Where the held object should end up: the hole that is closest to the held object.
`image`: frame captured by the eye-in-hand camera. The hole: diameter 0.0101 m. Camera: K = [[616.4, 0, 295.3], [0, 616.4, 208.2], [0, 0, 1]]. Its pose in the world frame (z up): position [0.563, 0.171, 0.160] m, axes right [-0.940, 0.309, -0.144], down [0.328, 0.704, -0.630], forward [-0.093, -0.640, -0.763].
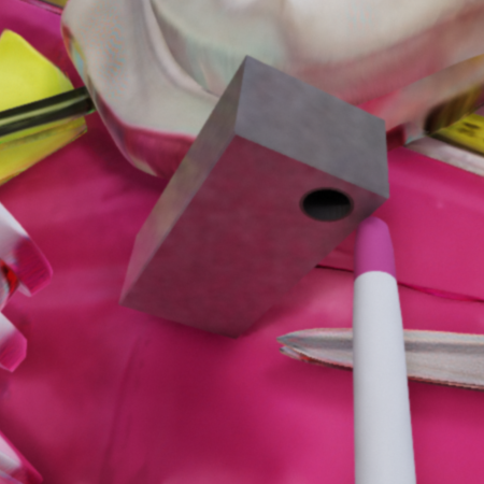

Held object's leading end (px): x=372, y=223
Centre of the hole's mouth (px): x=326, y=205
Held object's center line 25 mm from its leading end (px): x=376, y=318
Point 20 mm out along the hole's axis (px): x=324, y=285
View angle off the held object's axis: 46°
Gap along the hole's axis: 1.0 mm
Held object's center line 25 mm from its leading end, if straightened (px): x=375, y=326
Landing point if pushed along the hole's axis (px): x=371, y=219
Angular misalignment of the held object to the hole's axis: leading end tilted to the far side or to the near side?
Far side
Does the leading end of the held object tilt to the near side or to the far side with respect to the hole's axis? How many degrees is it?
7° to the far side
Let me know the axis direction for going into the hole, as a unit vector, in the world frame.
[-0.36, -0.93, 0.00]
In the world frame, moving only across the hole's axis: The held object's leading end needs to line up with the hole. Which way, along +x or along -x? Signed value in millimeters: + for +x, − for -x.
8.6
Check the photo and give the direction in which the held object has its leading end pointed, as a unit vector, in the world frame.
[-0.34, -0.93, -0.11]
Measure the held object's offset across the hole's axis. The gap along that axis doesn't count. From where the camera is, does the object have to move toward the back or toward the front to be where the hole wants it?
front
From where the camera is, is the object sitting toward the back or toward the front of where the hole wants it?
back
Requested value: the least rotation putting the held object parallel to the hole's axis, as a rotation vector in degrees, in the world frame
[-6, 2, -1]
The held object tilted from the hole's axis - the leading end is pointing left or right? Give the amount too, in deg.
0°
